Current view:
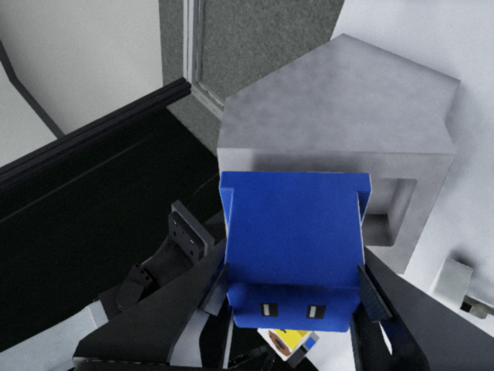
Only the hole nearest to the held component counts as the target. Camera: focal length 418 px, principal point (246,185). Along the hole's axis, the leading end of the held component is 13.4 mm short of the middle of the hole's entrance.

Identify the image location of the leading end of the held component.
(293,204)
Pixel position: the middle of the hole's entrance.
(342,213)
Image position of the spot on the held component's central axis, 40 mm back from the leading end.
(292,299)
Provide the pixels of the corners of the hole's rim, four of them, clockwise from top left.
(283,175), (418,178), (393,246), (280,242)
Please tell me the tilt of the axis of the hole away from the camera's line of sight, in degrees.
50.3 degrees
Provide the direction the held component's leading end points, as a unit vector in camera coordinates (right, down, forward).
[0.07, -0.81, 0.58]
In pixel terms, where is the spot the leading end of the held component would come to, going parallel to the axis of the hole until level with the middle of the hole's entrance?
(292,180)
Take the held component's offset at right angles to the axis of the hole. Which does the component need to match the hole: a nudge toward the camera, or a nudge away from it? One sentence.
It needs a nudge away from the camera.
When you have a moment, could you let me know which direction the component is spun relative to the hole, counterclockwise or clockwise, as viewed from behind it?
Counterclockwise
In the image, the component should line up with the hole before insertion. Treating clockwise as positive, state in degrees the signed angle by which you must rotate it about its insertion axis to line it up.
+1.6°
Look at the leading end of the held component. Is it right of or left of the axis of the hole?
left
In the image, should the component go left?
No
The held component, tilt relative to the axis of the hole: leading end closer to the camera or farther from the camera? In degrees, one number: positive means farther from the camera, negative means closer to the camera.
-8.3
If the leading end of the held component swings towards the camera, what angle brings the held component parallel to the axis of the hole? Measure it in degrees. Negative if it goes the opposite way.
-8.3
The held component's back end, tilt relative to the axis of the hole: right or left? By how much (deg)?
left, 1.2 degrees
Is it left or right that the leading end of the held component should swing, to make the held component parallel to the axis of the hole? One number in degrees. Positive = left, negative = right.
+1.2
